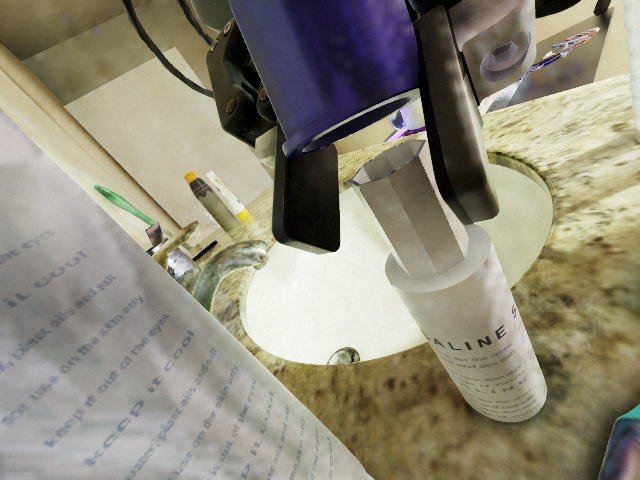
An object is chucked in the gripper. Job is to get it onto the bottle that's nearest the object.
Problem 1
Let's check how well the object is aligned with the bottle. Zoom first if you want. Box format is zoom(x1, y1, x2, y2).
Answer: zoom(180, 0, 550, 370)
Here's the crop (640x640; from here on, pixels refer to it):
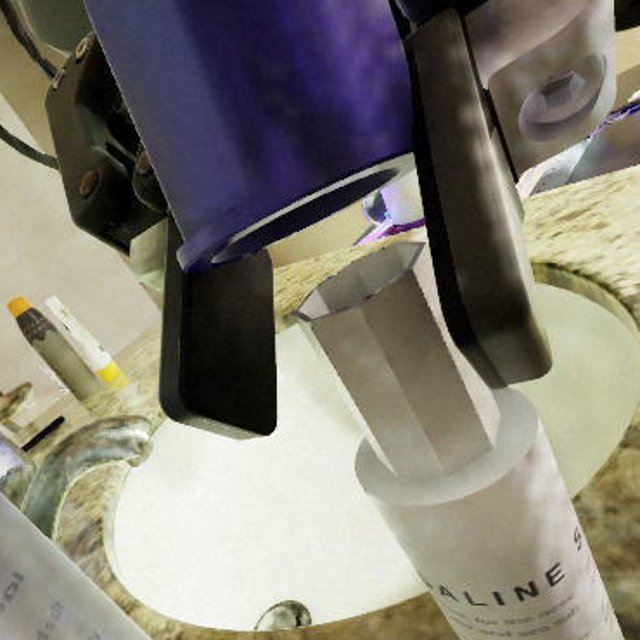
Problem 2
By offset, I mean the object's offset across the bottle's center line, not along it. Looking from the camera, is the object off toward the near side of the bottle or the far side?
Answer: Near side
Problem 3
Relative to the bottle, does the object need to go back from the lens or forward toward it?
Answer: Back from the lens, 10.4 mm.
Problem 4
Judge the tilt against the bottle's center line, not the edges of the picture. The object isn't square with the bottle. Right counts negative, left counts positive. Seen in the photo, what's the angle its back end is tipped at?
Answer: -7°
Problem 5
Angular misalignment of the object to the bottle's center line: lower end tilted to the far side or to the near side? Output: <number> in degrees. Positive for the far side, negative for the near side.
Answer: -14
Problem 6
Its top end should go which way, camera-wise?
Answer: Toward the camera.
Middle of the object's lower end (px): (302, 219)
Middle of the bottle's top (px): (355, 280)
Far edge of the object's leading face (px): (306, 230)
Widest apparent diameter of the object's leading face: 281 px
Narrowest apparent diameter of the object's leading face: 30 px
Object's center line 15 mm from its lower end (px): (258, 106)
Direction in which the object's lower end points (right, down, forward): [0.40, 0.89, 0.22]
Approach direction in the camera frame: [0.54, 0.74, 0.39]
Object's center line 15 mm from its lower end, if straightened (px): (242, 109)
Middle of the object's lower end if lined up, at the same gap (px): (314, 200)
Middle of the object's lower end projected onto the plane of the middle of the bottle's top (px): (348, 307)
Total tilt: 15°
